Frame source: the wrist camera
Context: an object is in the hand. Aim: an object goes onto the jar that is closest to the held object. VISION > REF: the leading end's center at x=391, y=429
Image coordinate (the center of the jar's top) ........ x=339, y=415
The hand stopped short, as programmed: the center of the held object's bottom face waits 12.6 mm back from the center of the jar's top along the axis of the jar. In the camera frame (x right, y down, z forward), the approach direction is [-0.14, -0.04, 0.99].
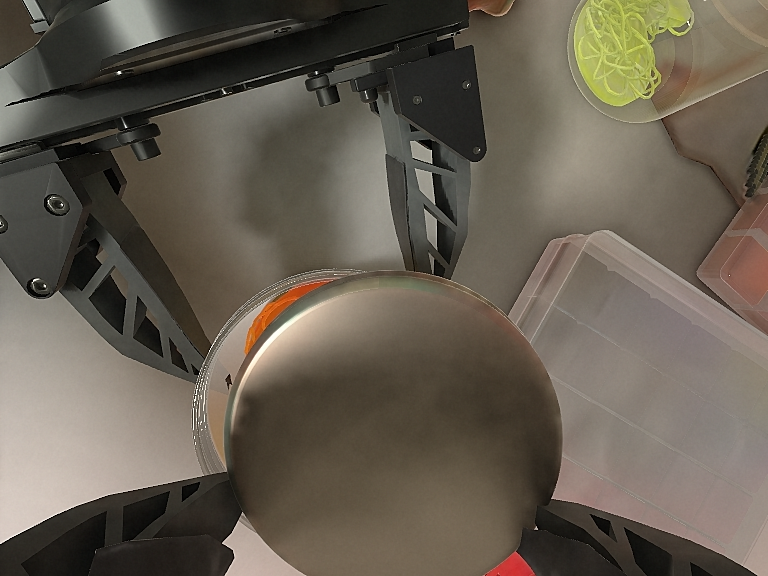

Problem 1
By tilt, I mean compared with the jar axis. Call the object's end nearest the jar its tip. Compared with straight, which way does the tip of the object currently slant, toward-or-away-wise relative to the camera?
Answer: Toward the camera
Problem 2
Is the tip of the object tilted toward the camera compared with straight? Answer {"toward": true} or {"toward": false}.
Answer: {"toward": true}
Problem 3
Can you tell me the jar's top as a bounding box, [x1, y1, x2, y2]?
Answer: [191, 273, 475, 553]
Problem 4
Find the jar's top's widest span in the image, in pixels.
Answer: 290 px
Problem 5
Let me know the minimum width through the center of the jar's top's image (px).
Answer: 273 px
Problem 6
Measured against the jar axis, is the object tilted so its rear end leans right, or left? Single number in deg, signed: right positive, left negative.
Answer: -10
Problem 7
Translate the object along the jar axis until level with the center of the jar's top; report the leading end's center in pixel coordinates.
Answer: x=384, y=413
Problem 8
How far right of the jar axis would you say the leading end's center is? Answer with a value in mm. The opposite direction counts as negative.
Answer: 12.7
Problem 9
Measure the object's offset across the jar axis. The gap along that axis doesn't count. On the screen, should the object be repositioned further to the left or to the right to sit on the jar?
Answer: It should be repositioned further to the left.
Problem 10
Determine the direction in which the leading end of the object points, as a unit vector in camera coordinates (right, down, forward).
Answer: [0.02, -0.13, 0.99]
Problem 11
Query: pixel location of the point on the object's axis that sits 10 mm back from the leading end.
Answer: x=391, y=449
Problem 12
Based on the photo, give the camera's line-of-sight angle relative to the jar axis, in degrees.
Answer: 20°
